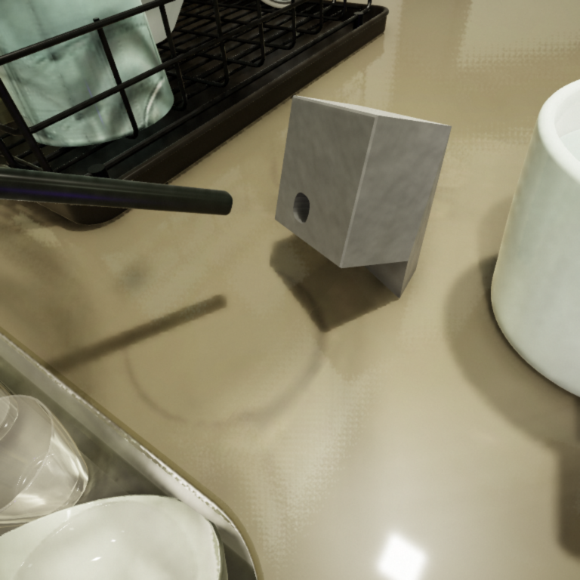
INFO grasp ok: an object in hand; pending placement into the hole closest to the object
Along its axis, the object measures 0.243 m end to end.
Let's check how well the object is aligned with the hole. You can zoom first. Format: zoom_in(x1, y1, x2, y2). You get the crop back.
zoom_in(130, 90, 340, 300)
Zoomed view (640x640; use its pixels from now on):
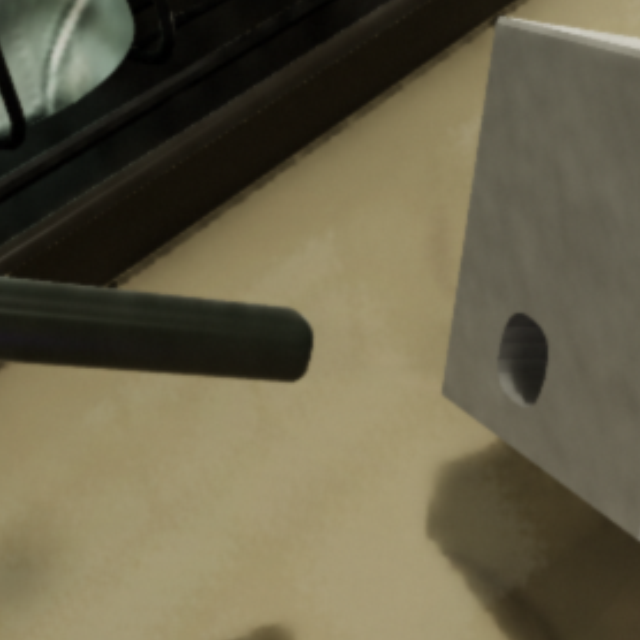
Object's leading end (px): (302, 346)
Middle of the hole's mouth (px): (522, 360)
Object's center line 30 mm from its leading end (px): (17, 321)
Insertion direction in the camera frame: [0.85, -0.11, 0.51]
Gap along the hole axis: 26 mm
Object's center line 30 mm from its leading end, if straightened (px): (14, 347)
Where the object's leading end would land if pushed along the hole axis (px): (504, 345)

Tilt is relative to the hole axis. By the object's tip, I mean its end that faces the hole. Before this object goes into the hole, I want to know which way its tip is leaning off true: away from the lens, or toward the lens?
Away from the lens

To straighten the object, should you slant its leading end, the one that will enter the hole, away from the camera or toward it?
toward

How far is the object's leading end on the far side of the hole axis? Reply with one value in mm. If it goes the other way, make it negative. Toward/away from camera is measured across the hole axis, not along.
4

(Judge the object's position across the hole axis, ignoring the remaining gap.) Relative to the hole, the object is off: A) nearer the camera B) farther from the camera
B

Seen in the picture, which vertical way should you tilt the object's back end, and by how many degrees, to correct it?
Down, 5°
